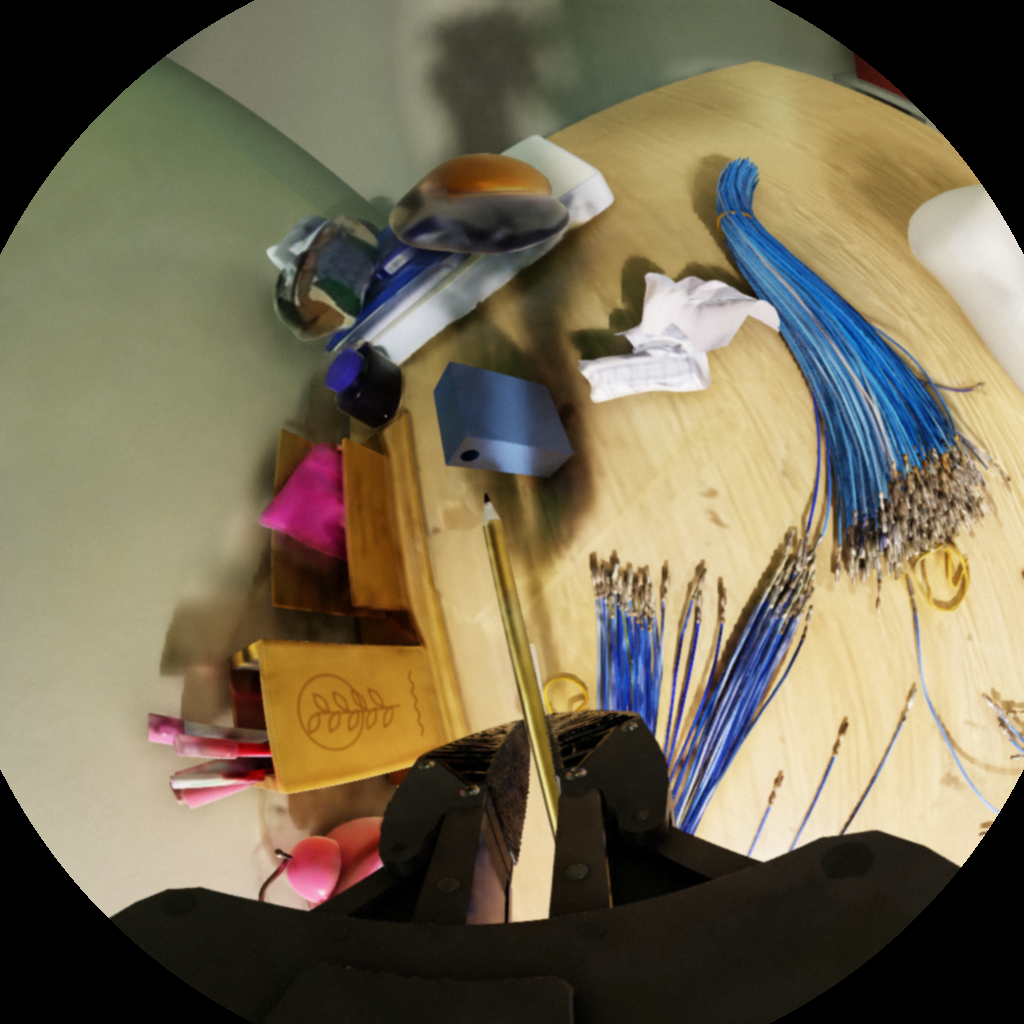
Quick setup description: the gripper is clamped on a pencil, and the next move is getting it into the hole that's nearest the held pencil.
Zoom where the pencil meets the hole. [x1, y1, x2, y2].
[390, 410, 550, 570]
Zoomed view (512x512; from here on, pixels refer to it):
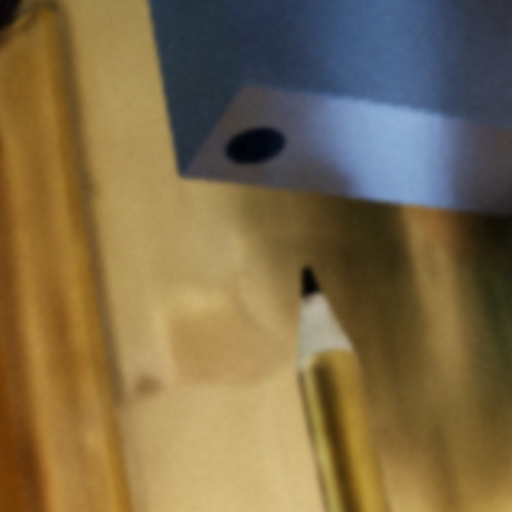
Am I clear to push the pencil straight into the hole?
Not yet. Swing the pencil's back end 4° closer to the camera, pivoting on its leading end. Shift the pencil 3.2 mm left and 6.0 mm farther from the camera. Then push it straight in.
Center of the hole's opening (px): (255, 146)
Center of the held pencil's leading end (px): (305, 266)
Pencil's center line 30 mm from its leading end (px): (349, 471)
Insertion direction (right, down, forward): [-0.23, -0.87, 0.43]
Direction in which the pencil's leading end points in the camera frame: [-0.21, -0.91, 0.36]
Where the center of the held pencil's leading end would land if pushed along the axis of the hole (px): (271, 119)
